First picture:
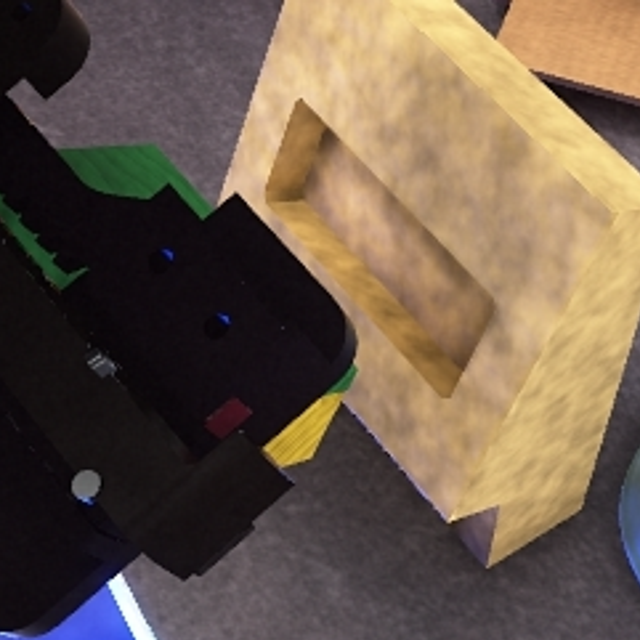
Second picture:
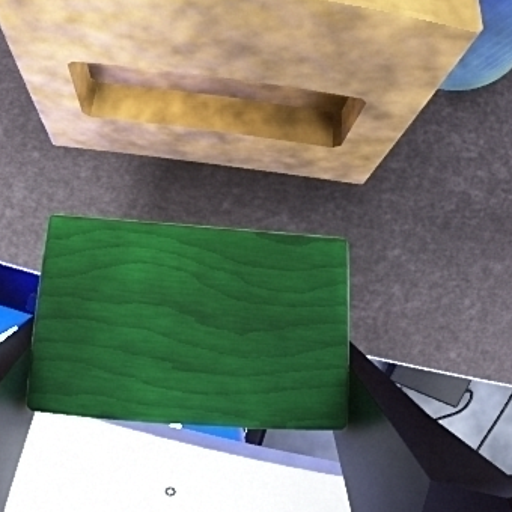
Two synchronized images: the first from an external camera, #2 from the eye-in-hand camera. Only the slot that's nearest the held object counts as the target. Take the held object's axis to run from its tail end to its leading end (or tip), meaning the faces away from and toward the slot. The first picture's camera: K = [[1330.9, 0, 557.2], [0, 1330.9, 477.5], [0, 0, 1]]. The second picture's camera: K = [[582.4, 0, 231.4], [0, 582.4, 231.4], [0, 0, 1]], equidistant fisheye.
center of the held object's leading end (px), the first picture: x=234, y=298
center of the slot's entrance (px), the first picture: x=371, y=247
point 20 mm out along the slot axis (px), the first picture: x=300, y=256
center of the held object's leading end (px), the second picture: x=197, y=240
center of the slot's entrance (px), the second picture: x=213, y=105
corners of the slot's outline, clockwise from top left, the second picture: x=66, y=60, x=368, y=99, x=339, y=148, x=83, y=115
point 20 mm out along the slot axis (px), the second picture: x=204, y=176
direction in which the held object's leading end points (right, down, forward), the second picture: [0.05, -0.94, 0.33]
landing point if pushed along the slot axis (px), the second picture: x=212, y=122
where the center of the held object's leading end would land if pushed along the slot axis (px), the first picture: x=358, y=279
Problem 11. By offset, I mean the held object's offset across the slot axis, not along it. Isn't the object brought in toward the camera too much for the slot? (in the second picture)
No
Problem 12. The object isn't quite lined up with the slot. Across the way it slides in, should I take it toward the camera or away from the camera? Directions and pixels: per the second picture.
toward
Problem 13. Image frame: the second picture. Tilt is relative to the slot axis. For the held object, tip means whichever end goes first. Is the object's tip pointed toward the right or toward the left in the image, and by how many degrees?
Toward the left, 3°
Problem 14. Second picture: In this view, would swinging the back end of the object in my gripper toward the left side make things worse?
No
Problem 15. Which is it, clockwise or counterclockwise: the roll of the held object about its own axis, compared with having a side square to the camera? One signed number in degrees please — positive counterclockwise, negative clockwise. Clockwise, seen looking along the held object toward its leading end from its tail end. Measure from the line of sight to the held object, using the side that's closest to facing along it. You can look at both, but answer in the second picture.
-2
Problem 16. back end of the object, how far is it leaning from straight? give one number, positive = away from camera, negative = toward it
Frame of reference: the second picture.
-2°
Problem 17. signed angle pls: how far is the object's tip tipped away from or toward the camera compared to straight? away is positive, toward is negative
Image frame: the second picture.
+2°
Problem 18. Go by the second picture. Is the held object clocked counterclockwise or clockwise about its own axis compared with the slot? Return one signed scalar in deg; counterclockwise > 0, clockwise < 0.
-2
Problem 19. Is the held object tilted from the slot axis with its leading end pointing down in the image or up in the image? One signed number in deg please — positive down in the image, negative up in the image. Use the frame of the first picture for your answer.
-1
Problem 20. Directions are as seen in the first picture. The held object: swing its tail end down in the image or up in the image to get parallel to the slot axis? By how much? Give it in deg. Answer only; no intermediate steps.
up, 1°
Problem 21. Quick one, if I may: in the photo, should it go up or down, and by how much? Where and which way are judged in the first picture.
Up, 6.7 mm
